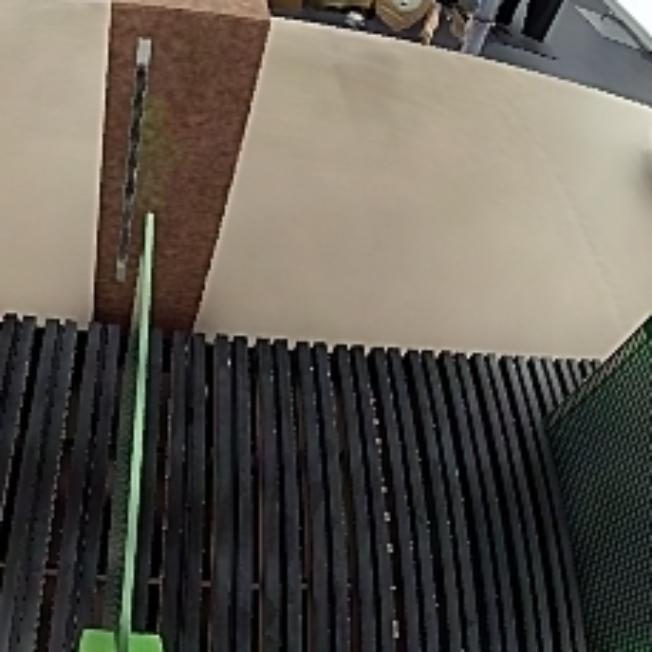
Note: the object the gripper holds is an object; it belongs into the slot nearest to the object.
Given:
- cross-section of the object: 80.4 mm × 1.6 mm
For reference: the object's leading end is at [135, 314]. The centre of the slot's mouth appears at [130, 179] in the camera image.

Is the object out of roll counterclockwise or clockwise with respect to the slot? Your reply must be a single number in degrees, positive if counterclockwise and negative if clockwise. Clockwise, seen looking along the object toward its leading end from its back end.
0
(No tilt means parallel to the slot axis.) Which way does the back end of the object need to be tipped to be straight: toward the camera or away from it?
The back end needs to be tipped away from the camera.
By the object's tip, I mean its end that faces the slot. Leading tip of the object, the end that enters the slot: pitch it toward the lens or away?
Toward the lens
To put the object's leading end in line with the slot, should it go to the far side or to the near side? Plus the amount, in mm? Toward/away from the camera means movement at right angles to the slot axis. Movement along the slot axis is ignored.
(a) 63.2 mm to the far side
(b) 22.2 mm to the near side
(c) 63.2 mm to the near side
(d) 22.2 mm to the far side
b
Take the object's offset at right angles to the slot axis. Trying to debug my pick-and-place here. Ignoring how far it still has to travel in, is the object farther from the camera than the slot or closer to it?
Farther
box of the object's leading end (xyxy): [121, 212, 153, 388]
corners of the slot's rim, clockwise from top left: [137, 63], [147, 64], [125, 267], [117, 266]
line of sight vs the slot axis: 42°
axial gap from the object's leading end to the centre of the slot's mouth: 33.2 mm
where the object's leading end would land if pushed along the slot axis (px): [141, 231]
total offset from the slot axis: 22.7 mm
